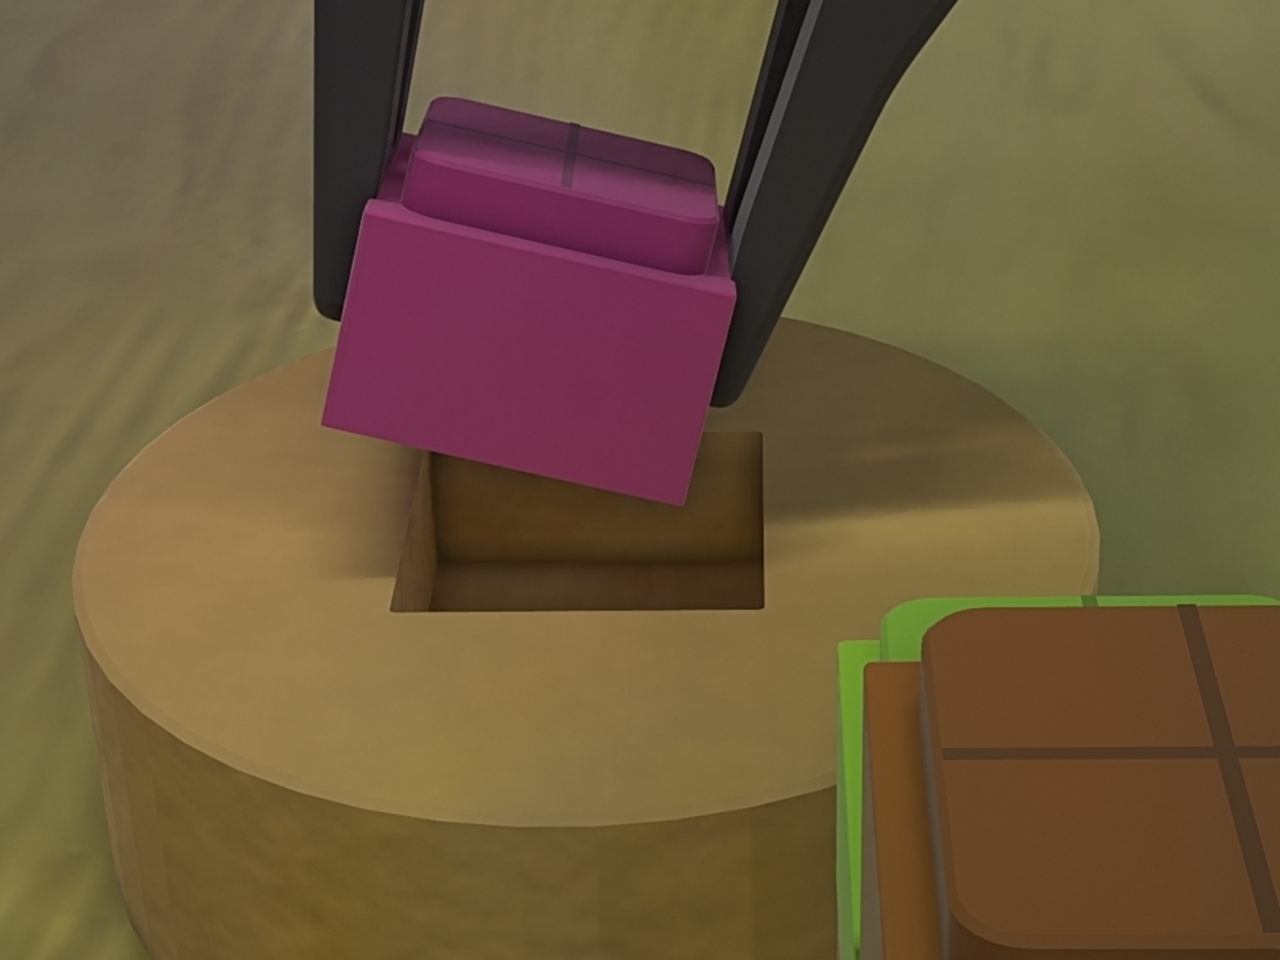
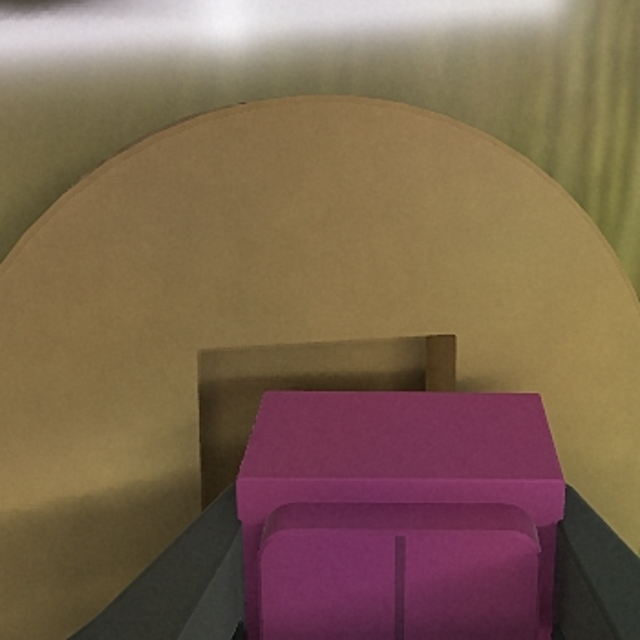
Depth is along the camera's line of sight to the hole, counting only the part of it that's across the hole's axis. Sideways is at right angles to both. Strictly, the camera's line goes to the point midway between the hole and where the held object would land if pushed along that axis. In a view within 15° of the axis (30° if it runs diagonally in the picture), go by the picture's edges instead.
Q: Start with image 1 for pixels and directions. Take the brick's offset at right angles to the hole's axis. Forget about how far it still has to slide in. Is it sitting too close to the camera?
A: No
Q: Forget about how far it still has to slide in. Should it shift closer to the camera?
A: Yes
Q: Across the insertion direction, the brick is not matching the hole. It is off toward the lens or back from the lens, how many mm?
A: Back from the lens, 4 mm.
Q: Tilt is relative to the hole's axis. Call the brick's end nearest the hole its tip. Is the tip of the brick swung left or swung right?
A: It's swung left.
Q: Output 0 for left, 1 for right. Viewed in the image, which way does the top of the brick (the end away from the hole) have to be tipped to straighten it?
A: 0
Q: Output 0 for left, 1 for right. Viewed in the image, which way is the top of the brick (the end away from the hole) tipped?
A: 1
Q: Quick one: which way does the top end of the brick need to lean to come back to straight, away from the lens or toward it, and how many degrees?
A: Toward the lens, 9°
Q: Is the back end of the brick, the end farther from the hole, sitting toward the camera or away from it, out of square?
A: Away from it
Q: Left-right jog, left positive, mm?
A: -6 mm
